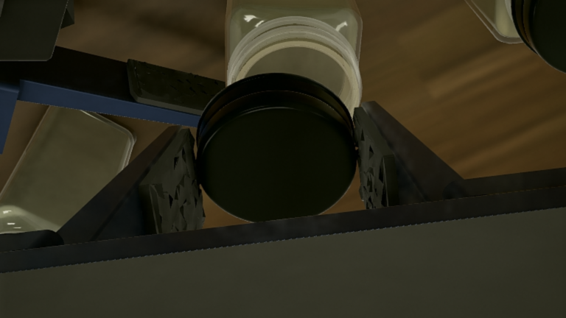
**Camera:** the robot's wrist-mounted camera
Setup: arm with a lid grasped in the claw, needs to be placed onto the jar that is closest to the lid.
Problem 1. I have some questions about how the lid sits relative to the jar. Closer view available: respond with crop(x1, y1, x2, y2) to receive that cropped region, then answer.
crop(130, 0, 390, 260)
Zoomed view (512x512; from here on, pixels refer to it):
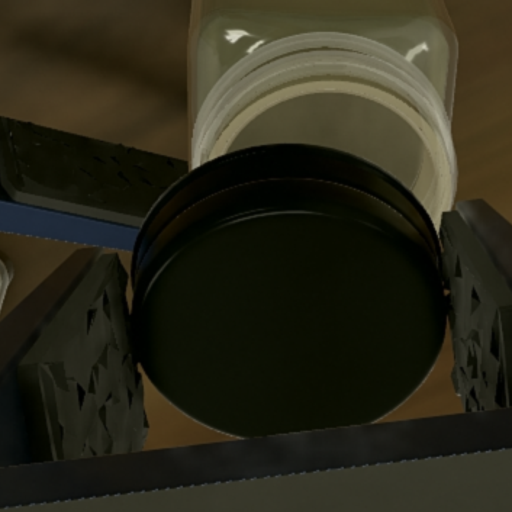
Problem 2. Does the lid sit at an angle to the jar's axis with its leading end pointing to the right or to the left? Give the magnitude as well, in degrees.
1° right
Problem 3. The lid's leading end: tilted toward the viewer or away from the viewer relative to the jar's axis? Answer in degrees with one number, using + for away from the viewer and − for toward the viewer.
-6
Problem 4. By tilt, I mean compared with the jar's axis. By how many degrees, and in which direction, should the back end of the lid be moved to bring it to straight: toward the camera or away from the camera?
6°, toward the camera
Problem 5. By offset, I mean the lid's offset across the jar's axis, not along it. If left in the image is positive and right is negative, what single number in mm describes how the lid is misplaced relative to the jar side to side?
+6 mm
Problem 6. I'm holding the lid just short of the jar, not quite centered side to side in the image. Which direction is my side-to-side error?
Leftward.
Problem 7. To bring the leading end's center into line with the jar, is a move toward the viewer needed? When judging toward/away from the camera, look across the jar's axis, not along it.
Yes
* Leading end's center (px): (287, 274)
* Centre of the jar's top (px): (326, 198)
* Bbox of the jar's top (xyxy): [199, 78, 453, 304]
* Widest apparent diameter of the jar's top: 255 px
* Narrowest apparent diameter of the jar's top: 225 px
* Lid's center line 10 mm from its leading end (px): (289, 322)
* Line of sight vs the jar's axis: 28°
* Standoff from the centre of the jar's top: 12 mm
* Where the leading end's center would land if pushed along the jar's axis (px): (284, 229)
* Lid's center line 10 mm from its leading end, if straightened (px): (289, 315)
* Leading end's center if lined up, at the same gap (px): (331, 241)
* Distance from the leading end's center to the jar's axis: 8 mm
